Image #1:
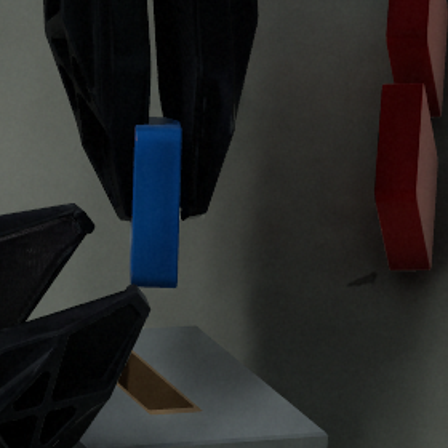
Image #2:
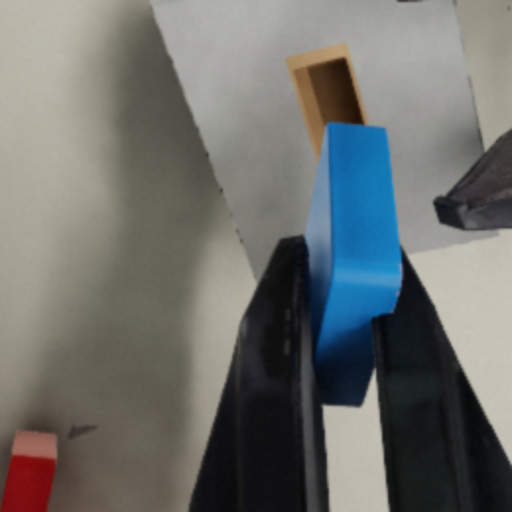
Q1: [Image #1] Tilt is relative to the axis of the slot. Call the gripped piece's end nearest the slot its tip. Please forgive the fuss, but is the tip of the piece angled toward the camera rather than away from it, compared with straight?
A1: Yes
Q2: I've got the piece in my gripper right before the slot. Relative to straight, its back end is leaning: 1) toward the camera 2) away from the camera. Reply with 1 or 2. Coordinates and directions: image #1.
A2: 2
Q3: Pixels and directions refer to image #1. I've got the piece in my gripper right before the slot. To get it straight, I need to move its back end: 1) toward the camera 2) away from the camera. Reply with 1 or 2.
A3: 1
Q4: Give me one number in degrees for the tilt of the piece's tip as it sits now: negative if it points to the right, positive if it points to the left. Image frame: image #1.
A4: -3°
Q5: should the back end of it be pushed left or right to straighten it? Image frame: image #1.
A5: right
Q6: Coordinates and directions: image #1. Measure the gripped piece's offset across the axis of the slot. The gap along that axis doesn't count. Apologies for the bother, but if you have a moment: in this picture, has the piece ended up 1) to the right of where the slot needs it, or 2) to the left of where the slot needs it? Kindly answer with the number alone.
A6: 1
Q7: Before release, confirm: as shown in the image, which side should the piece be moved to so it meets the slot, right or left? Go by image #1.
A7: Left
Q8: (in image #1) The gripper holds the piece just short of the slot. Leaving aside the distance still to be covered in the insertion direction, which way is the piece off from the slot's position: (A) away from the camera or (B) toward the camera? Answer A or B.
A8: B
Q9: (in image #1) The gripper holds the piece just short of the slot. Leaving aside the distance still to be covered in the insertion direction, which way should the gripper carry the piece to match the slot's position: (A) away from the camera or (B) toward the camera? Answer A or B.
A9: A
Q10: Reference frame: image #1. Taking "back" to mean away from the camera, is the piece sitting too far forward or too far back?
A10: too far forward
